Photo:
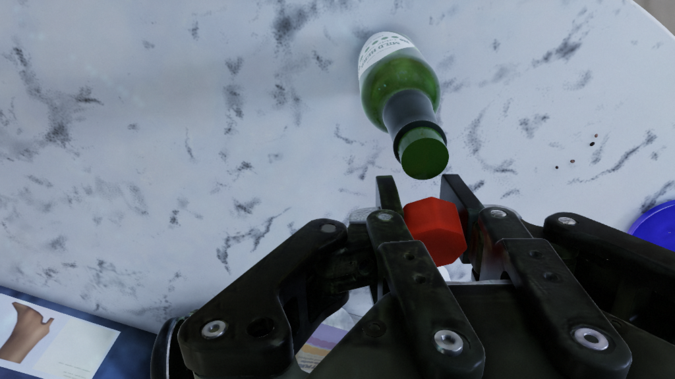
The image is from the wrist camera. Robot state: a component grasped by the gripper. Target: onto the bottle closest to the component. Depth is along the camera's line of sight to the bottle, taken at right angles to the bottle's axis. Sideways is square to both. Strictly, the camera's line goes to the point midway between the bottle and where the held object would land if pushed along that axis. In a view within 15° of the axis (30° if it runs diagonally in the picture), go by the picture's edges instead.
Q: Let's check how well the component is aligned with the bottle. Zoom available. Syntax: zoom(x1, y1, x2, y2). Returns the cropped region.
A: zoom(340, 110, 500, 270)
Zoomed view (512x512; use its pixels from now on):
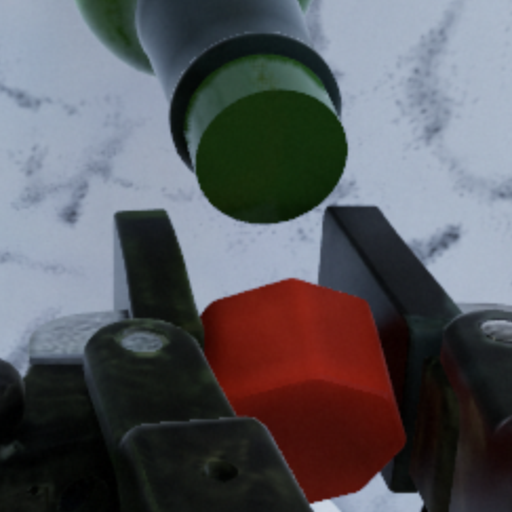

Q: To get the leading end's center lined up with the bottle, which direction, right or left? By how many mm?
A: Right, 7.0 mm

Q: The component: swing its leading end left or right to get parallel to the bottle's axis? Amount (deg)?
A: Left, 3°

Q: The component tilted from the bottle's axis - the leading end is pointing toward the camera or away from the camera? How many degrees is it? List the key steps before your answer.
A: If it were straight, the component would be seen about 38° from end-on
It's seen about 48° from end-on
Its tail end leans 48 - 38 = 10° away from the camera, so its leading end points toward the camera
So: Toward, 10°

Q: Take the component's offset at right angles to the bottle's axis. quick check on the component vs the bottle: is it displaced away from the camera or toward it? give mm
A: away from the camera, 10.0 mm

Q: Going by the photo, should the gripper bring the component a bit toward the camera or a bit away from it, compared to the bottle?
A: A bit toward the camera, 10.0 mm.
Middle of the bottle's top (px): (271, 159)
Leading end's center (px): (277, 352)
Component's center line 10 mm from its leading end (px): (292, 417)
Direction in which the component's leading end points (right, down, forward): [0.00, -0.67, 0.74]
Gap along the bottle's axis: 26.9 mm
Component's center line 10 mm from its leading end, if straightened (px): (293, 405)
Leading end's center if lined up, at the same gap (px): (313, 268)
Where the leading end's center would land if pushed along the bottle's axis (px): (241, 236)
